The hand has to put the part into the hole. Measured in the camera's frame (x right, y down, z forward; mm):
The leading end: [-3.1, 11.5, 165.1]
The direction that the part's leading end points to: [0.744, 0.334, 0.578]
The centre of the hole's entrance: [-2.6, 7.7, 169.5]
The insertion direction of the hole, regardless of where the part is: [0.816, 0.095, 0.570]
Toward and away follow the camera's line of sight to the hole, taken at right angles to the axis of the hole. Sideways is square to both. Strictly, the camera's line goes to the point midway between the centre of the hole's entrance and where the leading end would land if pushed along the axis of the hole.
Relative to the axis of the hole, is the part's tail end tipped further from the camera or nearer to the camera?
Nearer
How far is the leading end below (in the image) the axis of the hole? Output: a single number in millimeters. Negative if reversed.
4.1
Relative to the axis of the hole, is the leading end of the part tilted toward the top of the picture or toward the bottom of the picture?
Down
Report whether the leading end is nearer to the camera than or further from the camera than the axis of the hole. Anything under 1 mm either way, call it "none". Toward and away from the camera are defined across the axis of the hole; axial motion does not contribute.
Nearer
